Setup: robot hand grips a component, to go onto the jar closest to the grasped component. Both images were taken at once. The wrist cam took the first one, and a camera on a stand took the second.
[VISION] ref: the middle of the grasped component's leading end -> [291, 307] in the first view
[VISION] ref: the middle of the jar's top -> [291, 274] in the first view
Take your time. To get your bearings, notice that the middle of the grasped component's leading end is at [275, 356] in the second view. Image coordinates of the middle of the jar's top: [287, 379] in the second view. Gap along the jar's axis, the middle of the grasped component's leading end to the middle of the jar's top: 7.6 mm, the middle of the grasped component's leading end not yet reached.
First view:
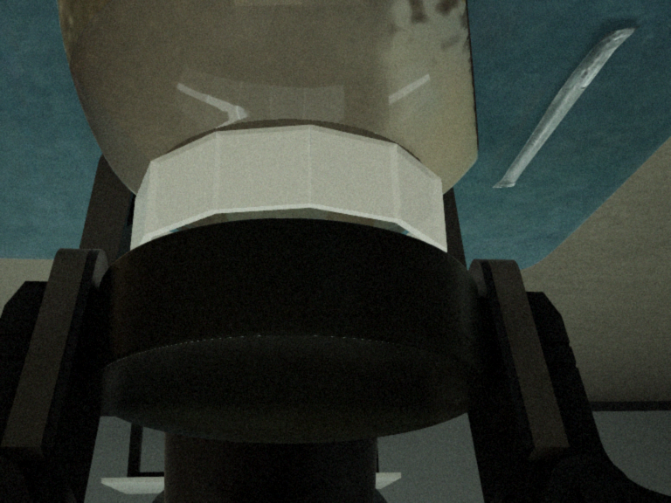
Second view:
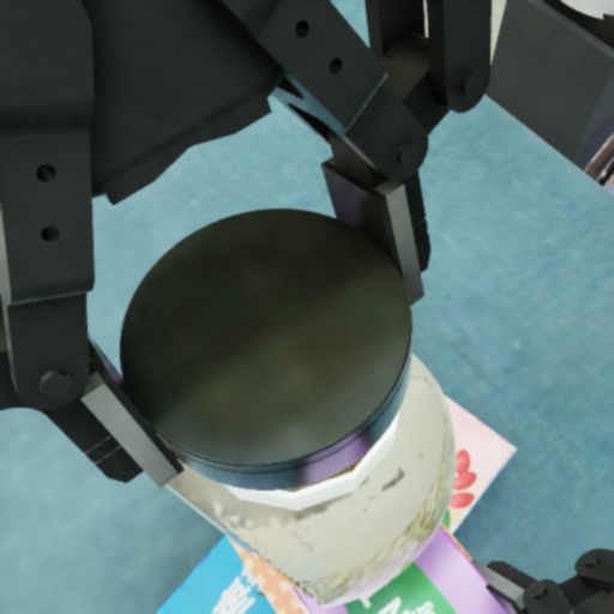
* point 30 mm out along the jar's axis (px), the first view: [291, 440]
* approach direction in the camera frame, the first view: [-0.03, -0.92, 0.38]
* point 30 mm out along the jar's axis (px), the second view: [274, 323]
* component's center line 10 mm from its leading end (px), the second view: [268, 336]
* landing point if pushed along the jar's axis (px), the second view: [278, 368]
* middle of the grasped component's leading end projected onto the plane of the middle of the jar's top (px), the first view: [291, 267]
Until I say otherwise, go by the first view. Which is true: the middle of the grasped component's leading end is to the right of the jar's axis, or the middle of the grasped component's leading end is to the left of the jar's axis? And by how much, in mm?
0.0 mm
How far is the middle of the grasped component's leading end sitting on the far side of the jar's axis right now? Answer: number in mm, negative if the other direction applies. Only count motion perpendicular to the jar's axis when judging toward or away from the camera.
-3.6
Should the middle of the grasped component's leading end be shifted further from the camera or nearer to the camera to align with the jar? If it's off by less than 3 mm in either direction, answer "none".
further
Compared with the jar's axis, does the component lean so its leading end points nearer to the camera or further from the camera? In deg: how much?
4° further
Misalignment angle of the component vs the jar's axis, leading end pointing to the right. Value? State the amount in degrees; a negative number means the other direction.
1
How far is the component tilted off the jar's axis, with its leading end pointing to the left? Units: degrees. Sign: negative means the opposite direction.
-1
